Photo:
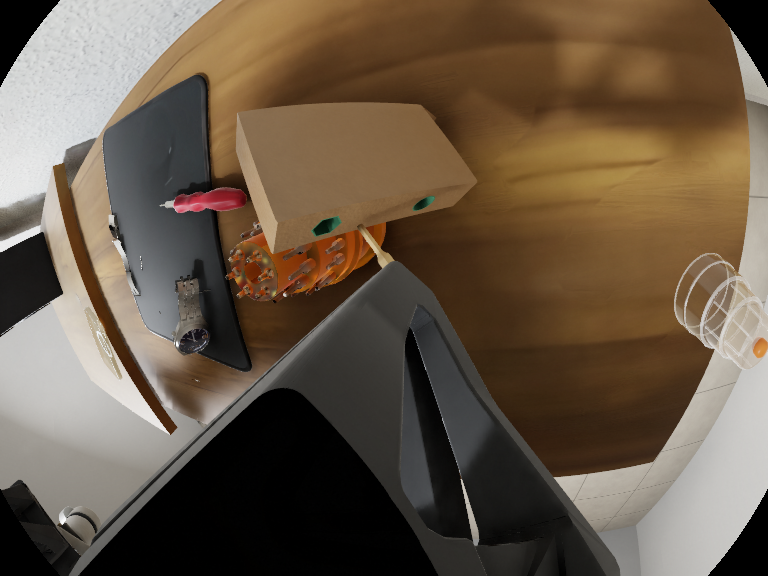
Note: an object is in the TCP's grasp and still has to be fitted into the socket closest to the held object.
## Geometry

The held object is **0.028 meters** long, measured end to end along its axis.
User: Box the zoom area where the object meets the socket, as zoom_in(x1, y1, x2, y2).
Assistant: zoom_in(300, 150, 430, 280)
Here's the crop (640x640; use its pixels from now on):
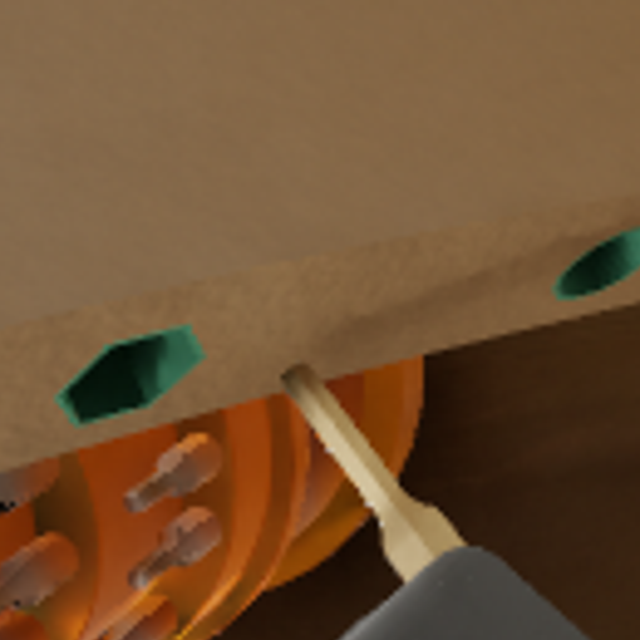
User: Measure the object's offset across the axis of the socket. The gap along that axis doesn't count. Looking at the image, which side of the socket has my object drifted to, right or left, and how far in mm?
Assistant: Right, 7.4 mm
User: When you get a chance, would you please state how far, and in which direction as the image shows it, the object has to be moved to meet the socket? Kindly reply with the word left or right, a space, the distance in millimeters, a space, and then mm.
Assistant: left 7.4 mm
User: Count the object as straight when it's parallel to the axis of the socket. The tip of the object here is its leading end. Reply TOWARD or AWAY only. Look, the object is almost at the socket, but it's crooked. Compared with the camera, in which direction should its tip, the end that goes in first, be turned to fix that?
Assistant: AWAY
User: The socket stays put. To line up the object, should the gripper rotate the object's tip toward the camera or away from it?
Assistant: Rotate the tip 9° away from the camera.
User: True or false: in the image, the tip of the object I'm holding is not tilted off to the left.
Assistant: False
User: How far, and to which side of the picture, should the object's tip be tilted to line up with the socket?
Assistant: 9° to the right
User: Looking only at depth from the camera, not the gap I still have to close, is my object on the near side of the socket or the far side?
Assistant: It's on the far side.
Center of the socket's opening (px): [130, 377]
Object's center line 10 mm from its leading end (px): [399, 517]
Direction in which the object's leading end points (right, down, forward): [-0.59, -0.81, 0.00]
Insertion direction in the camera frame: [-0.45, -0.88, 0.16]
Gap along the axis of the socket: 0.5 mm
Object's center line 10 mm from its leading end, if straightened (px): [372, 527]
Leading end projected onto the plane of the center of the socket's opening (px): [284, 358]
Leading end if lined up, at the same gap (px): [134, 385]
